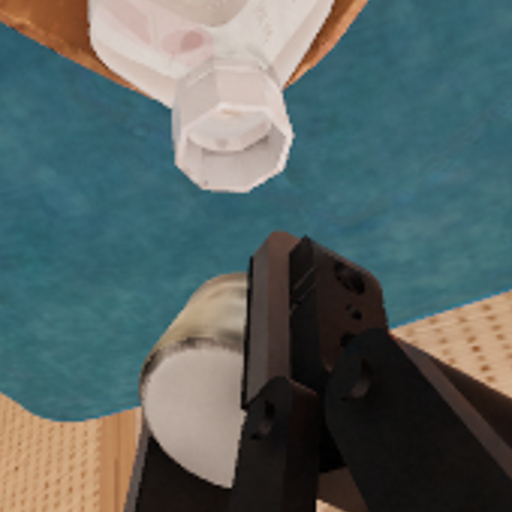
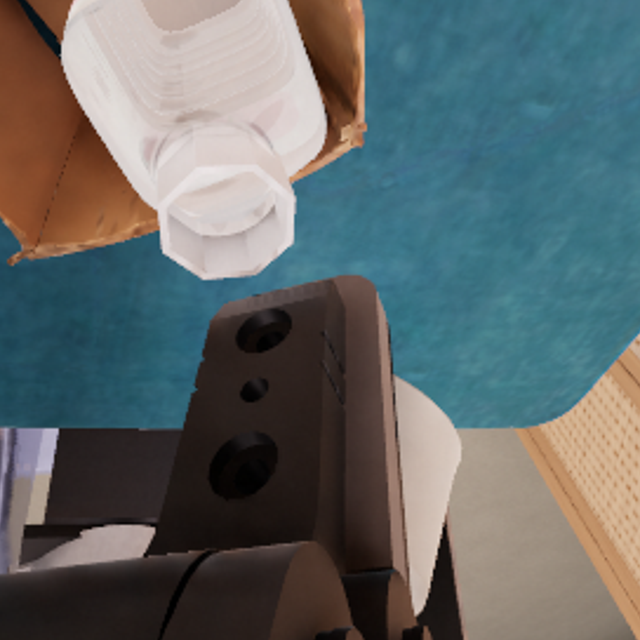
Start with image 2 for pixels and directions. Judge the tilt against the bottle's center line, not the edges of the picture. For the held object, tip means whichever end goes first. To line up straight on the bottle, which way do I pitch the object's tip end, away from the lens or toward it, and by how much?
Away from the lens, 4°
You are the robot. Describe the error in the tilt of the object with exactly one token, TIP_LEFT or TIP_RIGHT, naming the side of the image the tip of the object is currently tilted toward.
TIP_RIGHT
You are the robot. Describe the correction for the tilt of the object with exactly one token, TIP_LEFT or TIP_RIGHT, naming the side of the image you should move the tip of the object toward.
TIP_LEFT
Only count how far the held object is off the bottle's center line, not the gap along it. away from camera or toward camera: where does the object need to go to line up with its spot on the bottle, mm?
toward camera, 13 mm
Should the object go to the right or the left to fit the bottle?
It should go to the left.
